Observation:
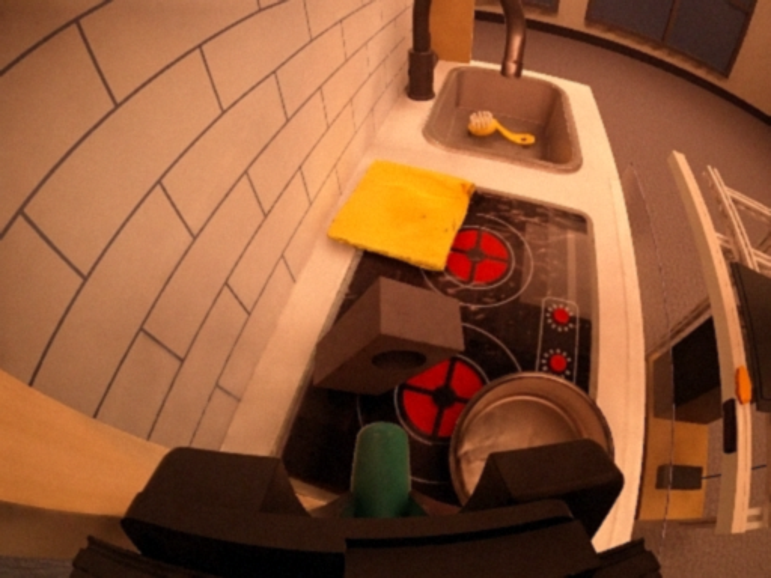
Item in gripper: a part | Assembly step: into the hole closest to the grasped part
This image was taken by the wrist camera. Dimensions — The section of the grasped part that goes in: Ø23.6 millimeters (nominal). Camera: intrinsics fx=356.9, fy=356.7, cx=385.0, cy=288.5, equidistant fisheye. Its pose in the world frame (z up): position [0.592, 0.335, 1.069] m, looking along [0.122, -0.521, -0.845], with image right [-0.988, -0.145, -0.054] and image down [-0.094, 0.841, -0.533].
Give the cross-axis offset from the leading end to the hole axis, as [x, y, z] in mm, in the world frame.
[-8.2, -1.3, 4.9]

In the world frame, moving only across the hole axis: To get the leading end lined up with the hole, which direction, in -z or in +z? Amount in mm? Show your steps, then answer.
Move right ≈ 8.1 mm, along [-0.99, -0.16, -0.03]
Move away from the camera ≈ -5.2 mm, along [0.03, 0.01, -1.00]
z: 8.1 × -0.03 + -5.2 × -1.0 = 5.0 mm
Answer: +z, 5.0 mm

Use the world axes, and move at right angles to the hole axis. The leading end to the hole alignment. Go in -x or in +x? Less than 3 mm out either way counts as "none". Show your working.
Move right ≈ 8.1 mm, along [-0.99, -0.16, -0.03]
Move away from the camera ≈ -5.2 mm, along [0.03, 0.01, -1.00]
x: 8.1 × -0.99 + -5.2 × 0.03 = -8.2 mm
Answer: -x

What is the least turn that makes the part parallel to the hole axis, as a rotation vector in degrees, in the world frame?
[-1, 0, 0]
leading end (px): (382, 423)
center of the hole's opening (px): (399, 360)
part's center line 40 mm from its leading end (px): (382, 511)
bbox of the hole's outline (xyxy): [371, 350, 427, 369]
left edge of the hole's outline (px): (371, 361)
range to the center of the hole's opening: 16.6 cm
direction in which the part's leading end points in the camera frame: [0.00, -0.83, 0.55]
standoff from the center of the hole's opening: 28.3 mm
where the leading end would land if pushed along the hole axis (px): (381, 364)
